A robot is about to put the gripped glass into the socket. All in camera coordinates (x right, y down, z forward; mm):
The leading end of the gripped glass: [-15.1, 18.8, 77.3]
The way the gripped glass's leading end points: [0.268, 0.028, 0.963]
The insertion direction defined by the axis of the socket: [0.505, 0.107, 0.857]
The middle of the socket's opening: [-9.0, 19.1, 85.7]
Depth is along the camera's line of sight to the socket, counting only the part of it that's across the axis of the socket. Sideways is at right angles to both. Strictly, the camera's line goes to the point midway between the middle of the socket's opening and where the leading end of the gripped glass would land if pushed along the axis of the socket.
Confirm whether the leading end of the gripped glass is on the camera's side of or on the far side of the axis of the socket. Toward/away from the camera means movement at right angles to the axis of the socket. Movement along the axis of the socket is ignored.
Far side

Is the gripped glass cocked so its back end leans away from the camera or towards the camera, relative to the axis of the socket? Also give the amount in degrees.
14 degrees towards

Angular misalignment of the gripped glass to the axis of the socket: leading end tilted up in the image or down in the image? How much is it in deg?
8 degrees up

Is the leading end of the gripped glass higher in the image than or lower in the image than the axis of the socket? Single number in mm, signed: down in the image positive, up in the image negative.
+0.6
